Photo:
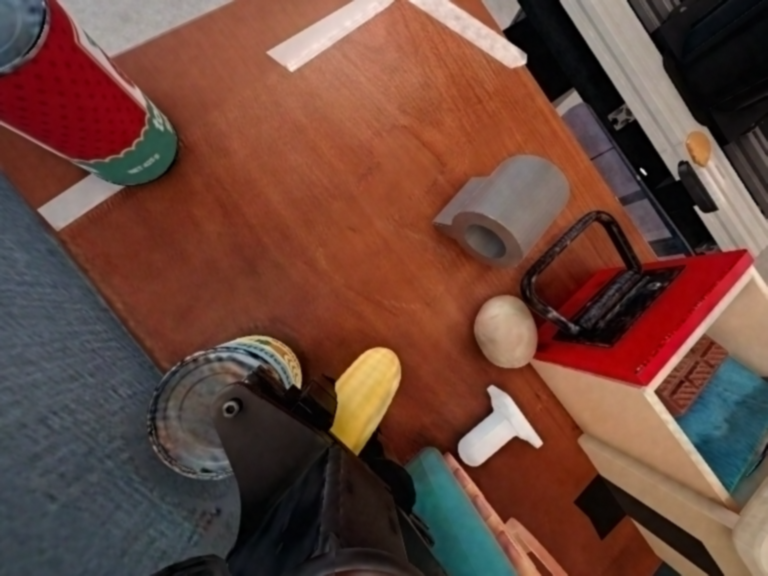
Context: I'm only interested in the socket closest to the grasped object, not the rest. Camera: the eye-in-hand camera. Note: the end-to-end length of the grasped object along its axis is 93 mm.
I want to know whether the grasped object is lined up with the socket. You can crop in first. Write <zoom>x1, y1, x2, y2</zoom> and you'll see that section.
<zoom>260, 140, 550, 430</zoom>
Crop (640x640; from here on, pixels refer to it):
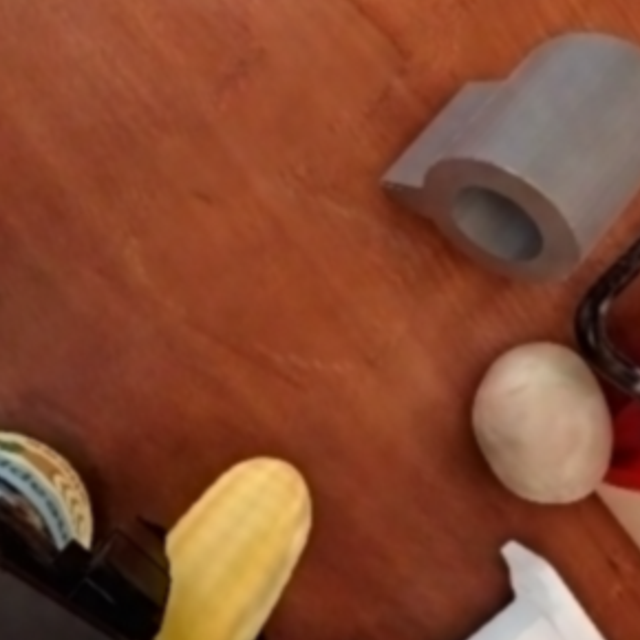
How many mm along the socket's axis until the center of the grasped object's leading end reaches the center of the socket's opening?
96.9 mm
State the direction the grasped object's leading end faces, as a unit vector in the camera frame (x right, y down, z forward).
[0.57, -0.65, 0.51]
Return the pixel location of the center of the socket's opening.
(493, 225)
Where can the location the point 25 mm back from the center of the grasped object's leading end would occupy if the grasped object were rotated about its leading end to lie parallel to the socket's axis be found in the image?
(230, 540)
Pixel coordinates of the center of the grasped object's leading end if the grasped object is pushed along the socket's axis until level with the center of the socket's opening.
(497, 221)
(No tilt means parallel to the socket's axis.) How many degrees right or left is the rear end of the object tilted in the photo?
4° right.
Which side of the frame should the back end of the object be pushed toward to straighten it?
Left
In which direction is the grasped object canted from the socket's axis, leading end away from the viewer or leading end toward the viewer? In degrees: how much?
21° away
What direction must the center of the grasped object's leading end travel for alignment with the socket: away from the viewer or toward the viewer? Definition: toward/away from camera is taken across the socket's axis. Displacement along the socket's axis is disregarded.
Away
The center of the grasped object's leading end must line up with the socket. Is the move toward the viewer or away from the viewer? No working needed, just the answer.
Away
